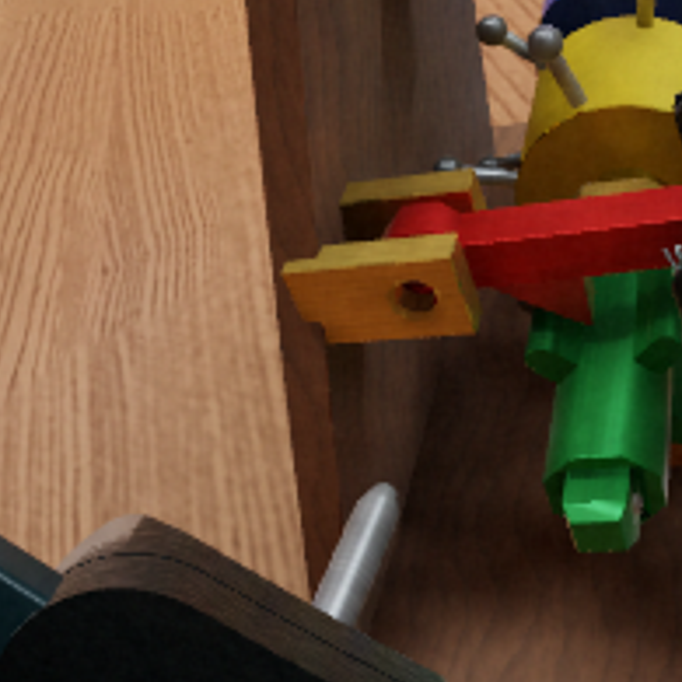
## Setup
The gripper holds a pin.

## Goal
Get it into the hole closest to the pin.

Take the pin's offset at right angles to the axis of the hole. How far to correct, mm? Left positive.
3.4 mm
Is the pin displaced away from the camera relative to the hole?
Yes
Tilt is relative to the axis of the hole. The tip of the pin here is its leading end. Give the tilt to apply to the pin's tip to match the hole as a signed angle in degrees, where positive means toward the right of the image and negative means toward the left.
-6°
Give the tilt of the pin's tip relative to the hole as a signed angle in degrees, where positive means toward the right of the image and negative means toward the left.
+6°
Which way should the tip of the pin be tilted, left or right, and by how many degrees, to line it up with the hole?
Left, 6 degrees
